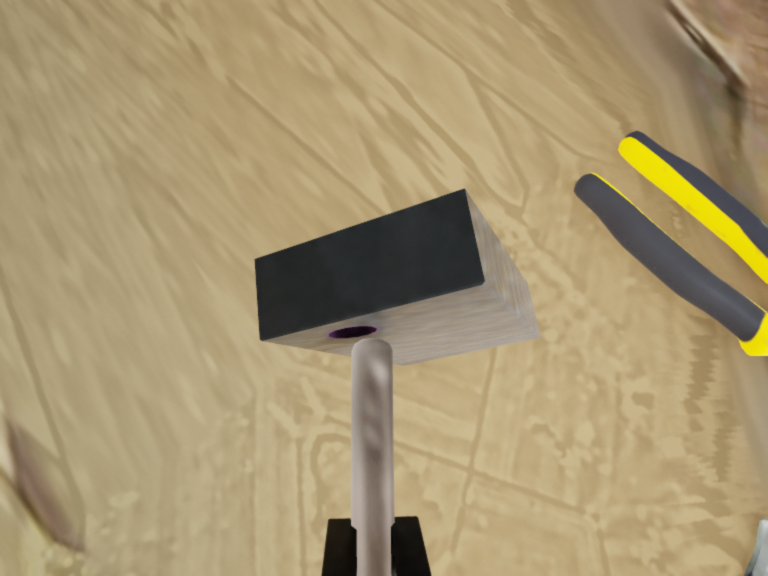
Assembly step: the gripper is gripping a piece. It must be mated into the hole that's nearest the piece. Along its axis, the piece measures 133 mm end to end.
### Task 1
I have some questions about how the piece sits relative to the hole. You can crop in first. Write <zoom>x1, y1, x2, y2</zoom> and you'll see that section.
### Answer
<zoom>250, 300, 460, 510</zoom>
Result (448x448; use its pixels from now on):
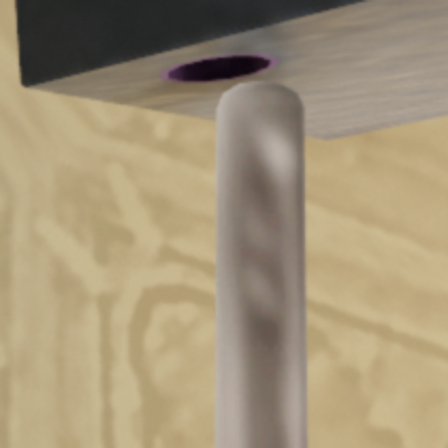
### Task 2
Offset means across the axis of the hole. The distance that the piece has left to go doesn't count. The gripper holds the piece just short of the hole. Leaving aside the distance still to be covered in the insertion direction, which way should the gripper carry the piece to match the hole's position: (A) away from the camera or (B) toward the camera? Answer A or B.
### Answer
B
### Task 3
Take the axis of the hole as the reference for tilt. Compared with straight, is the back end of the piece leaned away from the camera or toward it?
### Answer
Away from the camera
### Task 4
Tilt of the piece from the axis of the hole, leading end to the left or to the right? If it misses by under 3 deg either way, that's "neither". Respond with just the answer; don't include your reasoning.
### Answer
Right
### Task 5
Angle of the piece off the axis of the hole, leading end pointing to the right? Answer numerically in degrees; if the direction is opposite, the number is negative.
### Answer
7
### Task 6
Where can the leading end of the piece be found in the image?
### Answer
(259, 80)
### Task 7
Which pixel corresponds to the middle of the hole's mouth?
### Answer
(219, 69)
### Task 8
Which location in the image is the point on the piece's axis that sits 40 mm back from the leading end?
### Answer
(263, 386)
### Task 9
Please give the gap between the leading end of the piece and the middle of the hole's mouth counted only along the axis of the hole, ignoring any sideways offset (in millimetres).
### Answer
1.9 mm
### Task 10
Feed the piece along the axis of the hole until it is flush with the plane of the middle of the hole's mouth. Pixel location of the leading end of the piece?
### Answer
(257, 67)
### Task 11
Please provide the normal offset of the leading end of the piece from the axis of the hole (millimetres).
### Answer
5.6 mm
